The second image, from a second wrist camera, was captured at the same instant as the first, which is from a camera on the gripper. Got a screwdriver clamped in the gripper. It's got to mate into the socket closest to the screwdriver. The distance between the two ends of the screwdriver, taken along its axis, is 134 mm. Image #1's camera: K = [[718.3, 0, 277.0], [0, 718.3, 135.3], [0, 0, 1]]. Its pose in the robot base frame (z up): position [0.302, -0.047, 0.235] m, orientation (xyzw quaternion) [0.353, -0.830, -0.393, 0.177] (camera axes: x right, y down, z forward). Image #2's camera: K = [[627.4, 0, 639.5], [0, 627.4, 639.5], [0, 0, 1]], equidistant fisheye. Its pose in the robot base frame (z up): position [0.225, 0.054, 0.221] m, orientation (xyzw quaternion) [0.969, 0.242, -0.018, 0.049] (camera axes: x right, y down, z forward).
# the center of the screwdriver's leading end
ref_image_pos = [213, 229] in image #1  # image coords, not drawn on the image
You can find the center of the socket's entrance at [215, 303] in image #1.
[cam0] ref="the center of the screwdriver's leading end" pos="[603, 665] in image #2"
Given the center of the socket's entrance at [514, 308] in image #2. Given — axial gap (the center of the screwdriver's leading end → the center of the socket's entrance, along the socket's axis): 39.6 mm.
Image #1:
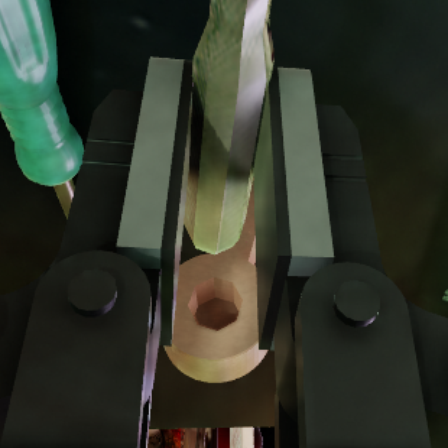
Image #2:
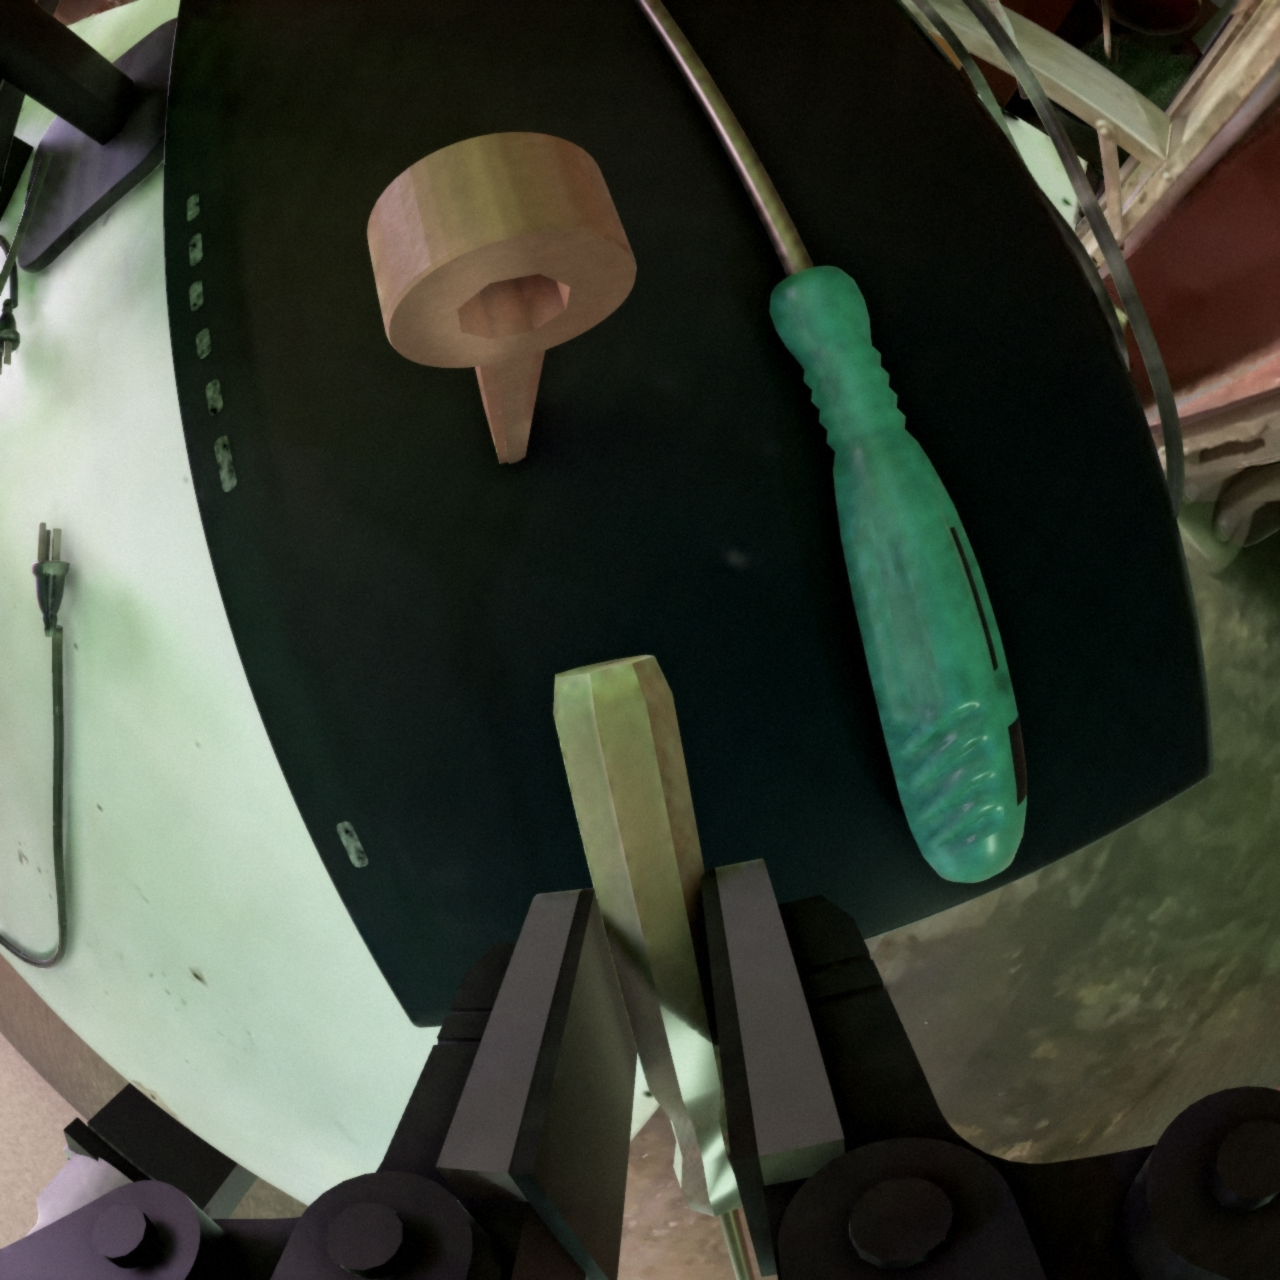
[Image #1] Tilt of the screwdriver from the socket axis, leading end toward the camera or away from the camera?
away

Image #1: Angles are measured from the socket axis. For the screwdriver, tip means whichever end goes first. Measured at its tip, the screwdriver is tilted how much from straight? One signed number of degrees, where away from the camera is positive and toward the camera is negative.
+2°

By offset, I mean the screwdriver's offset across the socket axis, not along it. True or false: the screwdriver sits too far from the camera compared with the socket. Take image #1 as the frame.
False

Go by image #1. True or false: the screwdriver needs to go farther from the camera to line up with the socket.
True

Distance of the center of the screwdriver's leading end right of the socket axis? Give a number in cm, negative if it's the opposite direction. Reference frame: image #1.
0.08

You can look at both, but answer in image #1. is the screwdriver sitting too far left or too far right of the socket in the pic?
too far right
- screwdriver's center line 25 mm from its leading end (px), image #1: [221, 155]
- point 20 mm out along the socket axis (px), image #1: [211, 262]
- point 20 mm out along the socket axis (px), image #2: [563, 473]
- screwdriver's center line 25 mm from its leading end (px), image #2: [654, 901]
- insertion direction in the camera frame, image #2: [-0.29, -0.95, -0.06]
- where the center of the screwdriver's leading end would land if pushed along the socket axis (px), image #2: [494, 298]
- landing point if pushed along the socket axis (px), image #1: [220, 317]

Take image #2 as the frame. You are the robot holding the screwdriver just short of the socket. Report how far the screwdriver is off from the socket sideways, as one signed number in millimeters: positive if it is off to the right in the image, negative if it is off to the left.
-1.7 mm

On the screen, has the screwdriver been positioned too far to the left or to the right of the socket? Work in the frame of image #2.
It has been positioned too far to the left.
